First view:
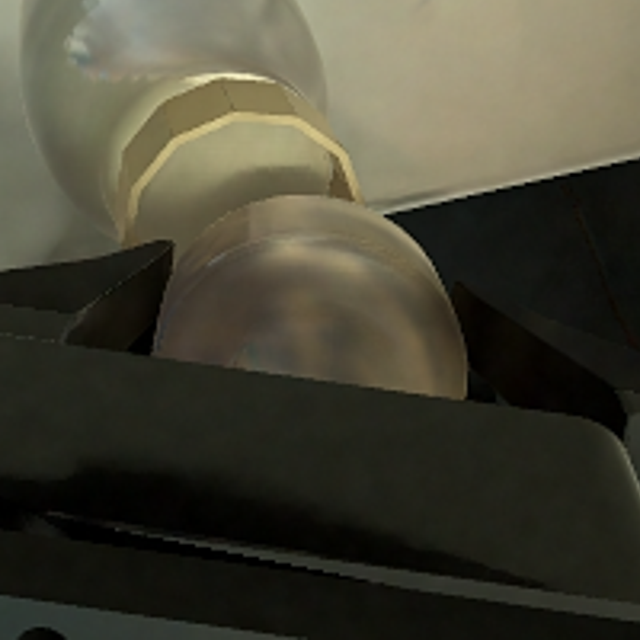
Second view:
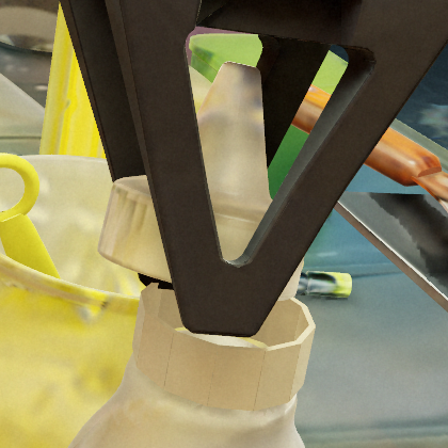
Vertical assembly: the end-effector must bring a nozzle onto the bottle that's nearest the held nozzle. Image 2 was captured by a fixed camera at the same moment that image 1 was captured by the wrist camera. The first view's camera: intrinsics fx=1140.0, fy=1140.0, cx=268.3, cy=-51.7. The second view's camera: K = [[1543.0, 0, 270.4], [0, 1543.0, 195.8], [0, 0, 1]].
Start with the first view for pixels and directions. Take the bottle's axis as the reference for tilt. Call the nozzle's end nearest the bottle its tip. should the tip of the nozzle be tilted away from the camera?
no
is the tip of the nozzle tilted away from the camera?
yes
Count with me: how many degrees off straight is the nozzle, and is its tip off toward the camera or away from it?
12 degrees, away from the camera.
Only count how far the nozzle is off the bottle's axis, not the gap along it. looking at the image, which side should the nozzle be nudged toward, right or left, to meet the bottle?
left
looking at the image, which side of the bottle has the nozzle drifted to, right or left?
right
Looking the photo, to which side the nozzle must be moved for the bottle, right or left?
Left
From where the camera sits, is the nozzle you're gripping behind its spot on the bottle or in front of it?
Behind
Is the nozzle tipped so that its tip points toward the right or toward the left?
Its tip points toward the right.
